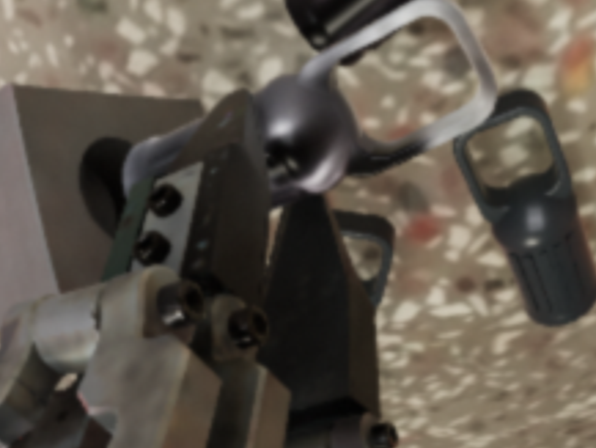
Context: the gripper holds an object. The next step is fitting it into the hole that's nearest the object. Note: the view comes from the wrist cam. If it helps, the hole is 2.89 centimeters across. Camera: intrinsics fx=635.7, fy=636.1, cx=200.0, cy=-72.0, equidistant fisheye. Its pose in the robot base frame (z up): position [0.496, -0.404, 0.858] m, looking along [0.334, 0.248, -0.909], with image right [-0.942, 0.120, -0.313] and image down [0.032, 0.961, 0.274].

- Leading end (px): (160, 195)
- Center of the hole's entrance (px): (123, 189)
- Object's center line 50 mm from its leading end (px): (344, 115)
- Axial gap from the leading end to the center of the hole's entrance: 9 mm
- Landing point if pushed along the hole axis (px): (135, 205)
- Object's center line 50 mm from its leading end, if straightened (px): (338, 118)

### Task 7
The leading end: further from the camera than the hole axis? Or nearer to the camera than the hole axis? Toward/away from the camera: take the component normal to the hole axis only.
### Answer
Further

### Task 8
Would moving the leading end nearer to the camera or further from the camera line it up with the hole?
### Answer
Nearer

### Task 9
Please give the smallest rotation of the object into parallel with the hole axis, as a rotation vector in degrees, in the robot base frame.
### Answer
[-2, 4, 2]

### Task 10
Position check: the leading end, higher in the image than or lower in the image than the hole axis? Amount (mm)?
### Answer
Lower, 5 mm

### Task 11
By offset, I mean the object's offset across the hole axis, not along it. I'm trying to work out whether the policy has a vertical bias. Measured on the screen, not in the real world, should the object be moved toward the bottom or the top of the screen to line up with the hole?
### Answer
Top

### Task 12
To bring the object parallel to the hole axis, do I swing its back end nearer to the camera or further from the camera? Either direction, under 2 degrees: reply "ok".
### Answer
Nearer

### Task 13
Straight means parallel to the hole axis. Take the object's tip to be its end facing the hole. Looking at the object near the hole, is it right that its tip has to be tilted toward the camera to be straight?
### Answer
No
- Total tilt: 5 degrees
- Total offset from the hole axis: 5 mm
